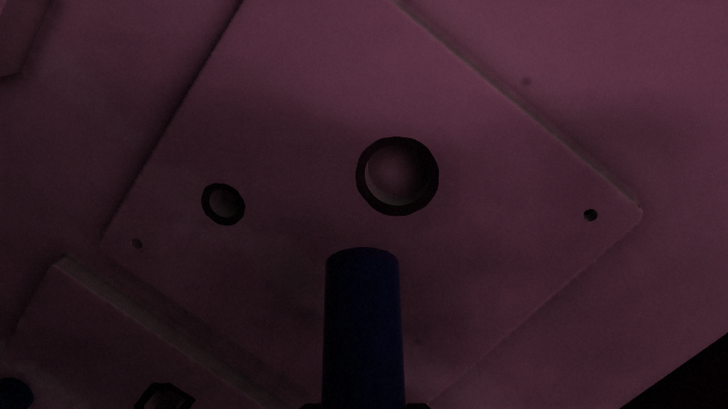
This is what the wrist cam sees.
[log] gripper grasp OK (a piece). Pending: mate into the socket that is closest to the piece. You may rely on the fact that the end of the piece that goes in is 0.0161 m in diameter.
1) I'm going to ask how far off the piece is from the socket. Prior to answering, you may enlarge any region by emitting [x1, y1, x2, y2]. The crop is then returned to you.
[130, 9, 530, 409]
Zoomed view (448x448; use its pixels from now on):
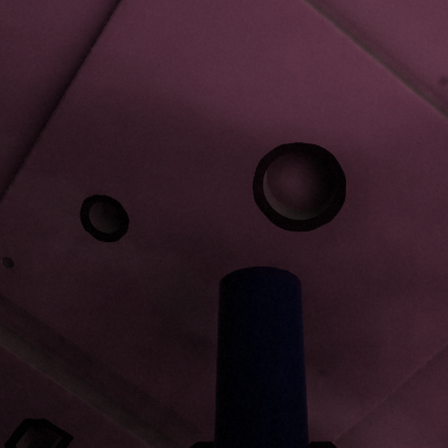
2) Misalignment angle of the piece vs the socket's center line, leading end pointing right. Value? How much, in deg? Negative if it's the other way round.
-15
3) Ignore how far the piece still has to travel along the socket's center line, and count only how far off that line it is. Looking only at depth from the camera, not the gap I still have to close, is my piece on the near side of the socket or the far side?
It's on the far side.
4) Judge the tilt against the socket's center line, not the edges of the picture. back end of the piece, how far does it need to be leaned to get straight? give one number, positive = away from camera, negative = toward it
-35°
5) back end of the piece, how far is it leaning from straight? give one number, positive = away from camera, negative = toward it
+35°
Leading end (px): (260, 283)
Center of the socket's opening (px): (299, 187)
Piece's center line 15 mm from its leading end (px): (261, 358)
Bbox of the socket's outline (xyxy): [262, 152, 335, 221]
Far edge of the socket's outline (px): (289, 220)
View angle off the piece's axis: 66 degrees
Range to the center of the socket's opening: 13.8 cm
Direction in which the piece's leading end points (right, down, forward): [-0.01, -0.86, 0.51]
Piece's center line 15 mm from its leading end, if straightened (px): (247, 325)
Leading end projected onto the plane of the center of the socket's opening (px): (277, 223)
